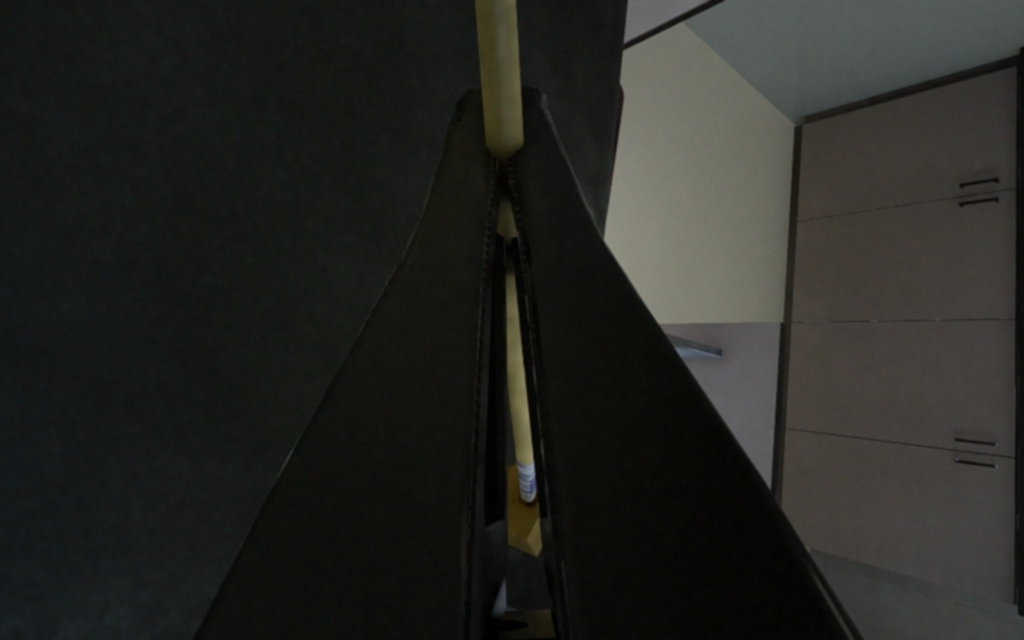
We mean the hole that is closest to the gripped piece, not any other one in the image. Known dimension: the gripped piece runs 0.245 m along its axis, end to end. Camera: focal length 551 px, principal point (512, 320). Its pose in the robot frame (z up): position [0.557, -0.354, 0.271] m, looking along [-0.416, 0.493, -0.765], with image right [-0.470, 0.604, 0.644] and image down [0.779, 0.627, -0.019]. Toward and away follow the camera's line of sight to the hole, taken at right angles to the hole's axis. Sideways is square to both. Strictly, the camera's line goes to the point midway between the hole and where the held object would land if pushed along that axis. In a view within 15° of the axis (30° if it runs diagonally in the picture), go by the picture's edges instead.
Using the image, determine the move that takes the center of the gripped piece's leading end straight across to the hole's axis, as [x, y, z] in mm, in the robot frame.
[0.2, 0.1, 0.2]
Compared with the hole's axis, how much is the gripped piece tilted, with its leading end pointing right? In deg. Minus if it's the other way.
-4
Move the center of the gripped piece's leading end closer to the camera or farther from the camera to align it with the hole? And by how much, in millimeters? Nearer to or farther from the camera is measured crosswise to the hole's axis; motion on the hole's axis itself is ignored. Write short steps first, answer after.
Leading end at (528, 494), hole at (529, 496)
Gap along the axis ≈ 2.6 mm
Pushed straight in, it lands at (528, 496)
Its miss has a component of 0.6 px farther from the camera
Scale that way ≈ 2.09 px/mm
Offset = 0.6 / 2.09 = 0.3 mm
Final answer: 0.3 mm closer
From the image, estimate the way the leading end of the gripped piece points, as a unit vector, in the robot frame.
[-0.01, 0.76, -0.65]
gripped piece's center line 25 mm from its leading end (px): (527, 483)
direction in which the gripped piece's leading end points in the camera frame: [0.04, 0.48, 0.88]
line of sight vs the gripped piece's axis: 11°
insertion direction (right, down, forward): [0.14, 0.53, 0.84]
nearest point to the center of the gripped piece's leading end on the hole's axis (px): (528, 495)
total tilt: 7°
